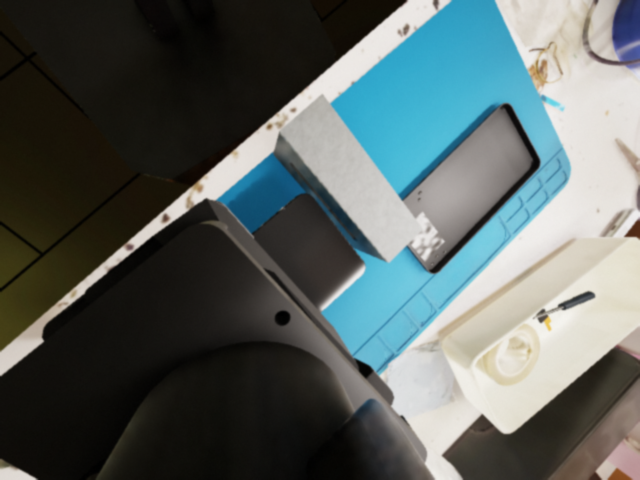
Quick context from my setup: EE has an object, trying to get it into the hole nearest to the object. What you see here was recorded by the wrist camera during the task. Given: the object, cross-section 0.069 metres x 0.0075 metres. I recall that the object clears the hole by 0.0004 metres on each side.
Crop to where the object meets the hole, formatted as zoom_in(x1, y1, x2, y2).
zoom_in(260, 150, 460, 350)
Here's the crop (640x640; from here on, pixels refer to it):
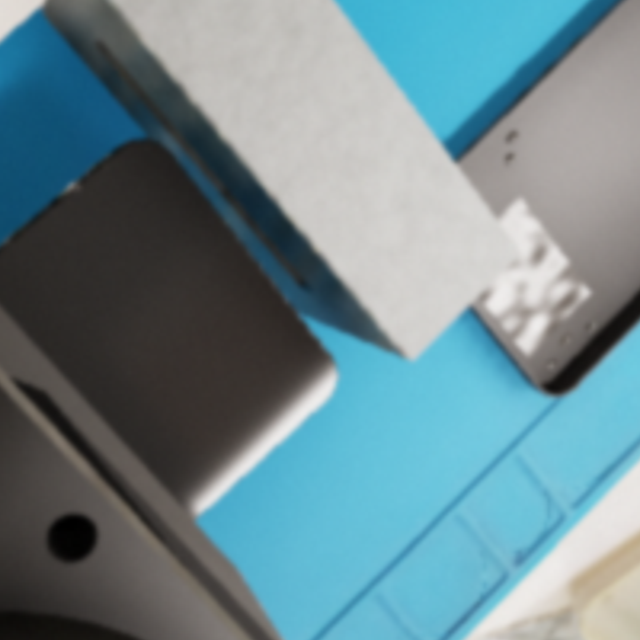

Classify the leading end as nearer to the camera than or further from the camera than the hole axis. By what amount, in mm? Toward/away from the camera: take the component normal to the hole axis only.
Hard to tell from this view: somewhere between 10.0 mm nearer and 4.0 mm further. A closer look or another angle would help.

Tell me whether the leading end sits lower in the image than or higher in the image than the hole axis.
lower

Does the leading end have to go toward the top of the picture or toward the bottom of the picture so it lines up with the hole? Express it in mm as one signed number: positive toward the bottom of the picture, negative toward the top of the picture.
-18.8

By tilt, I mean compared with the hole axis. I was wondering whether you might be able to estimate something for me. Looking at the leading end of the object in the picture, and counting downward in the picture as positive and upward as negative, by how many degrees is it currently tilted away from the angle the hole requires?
+2.3°

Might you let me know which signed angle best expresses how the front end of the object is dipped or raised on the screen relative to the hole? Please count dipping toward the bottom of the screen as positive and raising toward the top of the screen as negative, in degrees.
+2.3°
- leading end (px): (250, 256)
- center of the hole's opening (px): (208, 173)
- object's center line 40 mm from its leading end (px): (103, 384)
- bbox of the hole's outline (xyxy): [94, 38, 315, 293]
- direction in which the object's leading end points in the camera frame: [0.75, -0.65, 0.09]
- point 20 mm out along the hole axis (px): (139, 237)
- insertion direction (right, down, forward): [0.72, -0.68, 0.09]
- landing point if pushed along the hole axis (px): (271, 236)
